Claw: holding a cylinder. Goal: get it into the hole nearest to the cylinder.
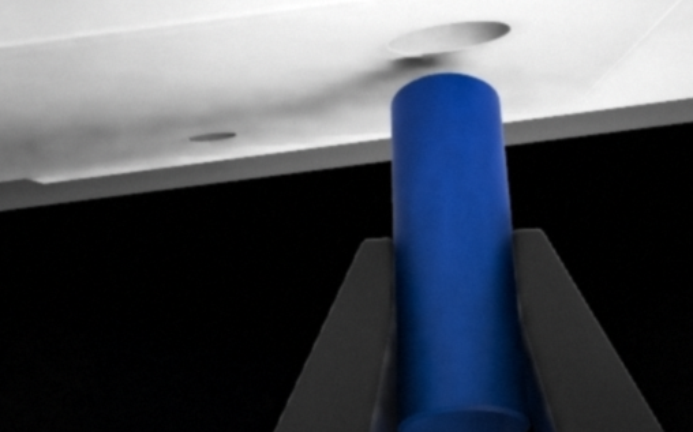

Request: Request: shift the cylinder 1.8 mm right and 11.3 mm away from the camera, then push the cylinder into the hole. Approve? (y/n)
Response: No. That move goes the wrong way. Tilt the cylinder's rear end 4° right and 27° away from the camera, pivoting on its leading end. Shift the cylinder 1.8 mm right and 11.3 mm towards the camera. Then guide it straight in.
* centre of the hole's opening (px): (448, 38)
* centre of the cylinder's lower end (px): (445, 104)
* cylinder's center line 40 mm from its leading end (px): (460, 358)
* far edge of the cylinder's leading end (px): (448, 135)
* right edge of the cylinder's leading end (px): (500, 99)
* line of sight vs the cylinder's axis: 54°
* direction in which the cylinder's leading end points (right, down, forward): [-0.03, -0.84, 0.55]
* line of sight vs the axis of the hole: 77°
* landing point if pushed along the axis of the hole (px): (438, 57)
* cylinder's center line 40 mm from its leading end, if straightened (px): (483, 377)
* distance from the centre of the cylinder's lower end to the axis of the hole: 11.5 mm
